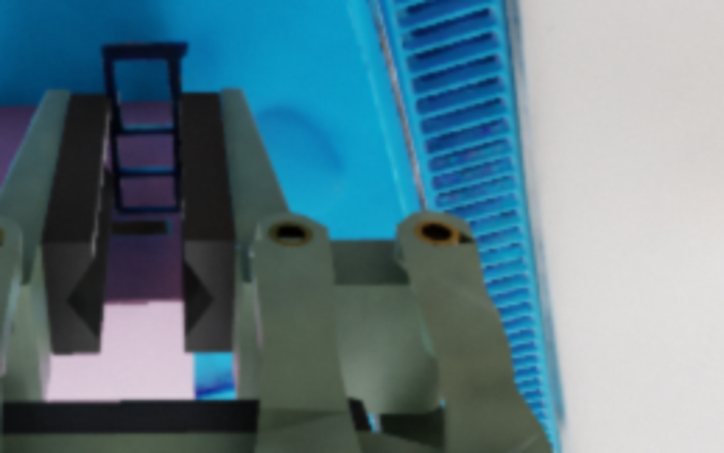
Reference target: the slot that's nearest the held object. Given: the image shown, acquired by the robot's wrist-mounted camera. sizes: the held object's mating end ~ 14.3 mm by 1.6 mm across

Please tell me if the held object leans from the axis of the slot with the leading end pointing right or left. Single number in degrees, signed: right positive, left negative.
0
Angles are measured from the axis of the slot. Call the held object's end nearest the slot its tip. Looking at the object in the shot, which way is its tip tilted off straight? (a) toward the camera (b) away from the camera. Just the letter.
a
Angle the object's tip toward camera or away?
away
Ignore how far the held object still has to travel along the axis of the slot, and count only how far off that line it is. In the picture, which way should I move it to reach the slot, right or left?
left
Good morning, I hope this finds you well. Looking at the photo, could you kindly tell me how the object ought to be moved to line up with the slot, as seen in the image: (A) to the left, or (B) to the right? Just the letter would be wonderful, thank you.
A
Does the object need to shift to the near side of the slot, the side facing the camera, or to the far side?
far
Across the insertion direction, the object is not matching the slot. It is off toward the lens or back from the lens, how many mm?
Toward the lens, 2 mm.
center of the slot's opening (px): [126, 228]
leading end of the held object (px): [149, 212]
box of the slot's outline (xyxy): [85, 220, 166, 236]
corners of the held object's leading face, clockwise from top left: [115, 211], [183, 209], [183, 214], [115, 215]
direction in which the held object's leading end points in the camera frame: [0.04, 0.80, 0.59]
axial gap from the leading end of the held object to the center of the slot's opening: 6 mm
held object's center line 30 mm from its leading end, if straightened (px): [142, 89]
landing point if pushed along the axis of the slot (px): [150, 234]
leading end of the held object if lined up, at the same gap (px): [124, 206]
